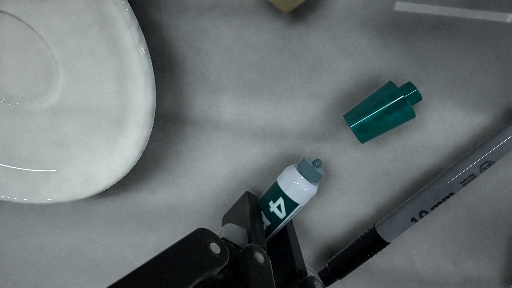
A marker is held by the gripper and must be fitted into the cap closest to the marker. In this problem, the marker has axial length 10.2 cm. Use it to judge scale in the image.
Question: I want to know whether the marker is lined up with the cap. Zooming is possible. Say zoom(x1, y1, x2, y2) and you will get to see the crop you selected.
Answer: zoom(240, 80, 440, 280)
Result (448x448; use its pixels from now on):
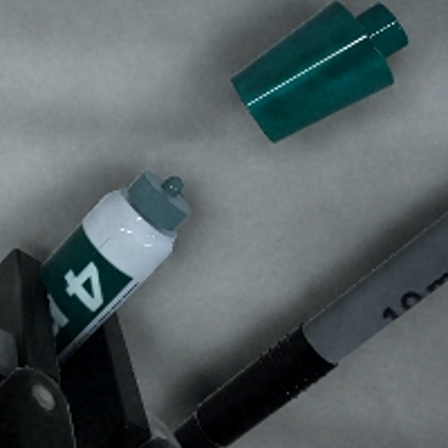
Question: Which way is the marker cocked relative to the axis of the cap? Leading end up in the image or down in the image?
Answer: Up
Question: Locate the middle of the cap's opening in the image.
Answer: [251, 111]
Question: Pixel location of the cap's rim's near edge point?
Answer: [249, 111]
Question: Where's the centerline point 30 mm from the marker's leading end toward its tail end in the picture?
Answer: [83, 280]
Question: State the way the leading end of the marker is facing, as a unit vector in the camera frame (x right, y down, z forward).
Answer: [0.62, -0.73, -0.27]
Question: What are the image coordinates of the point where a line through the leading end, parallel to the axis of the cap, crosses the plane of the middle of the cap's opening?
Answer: [263, 127]
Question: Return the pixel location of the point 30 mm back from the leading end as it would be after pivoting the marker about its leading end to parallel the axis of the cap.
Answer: [60, 251]
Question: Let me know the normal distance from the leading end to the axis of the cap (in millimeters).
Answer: 4.3 mm
